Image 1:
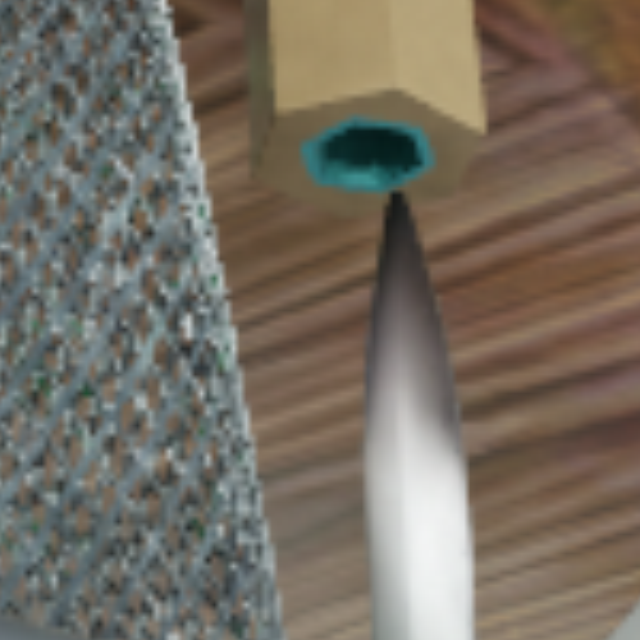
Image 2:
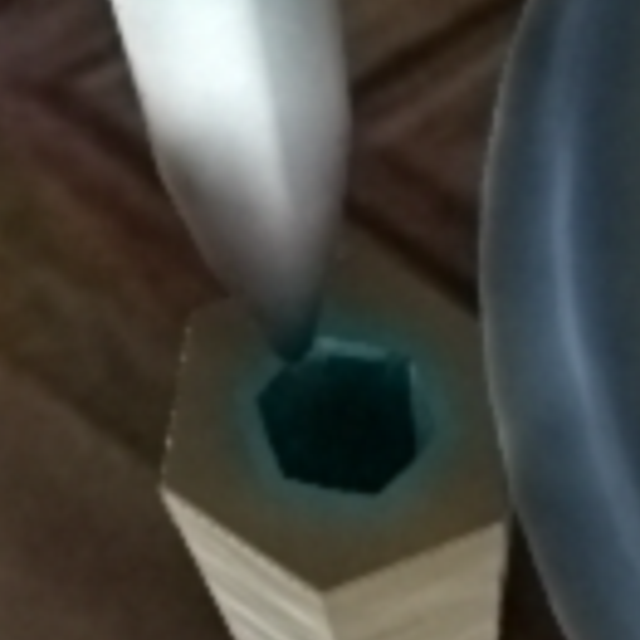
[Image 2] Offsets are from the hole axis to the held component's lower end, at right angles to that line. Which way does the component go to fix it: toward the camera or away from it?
Toward the camera, 3.1 mm.
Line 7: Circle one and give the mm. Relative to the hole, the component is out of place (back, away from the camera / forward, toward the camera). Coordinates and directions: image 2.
Back, away from the camera, 3.1 mm
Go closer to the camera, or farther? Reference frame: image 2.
Closer.
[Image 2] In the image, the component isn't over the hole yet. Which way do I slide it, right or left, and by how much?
Right, 2.1 mm
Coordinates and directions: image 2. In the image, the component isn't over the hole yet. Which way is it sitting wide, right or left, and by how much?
Left, 2.1 mm
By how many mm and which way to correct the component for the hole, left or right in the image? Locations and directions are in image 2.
2.1 mm right
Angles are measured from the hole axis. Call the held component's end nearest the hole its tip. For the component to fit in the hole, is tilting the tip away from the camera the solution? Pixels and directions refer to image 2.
Yes
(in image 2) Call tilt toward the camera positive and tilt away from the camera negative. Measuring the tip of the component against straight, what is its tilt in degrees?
+5.4°
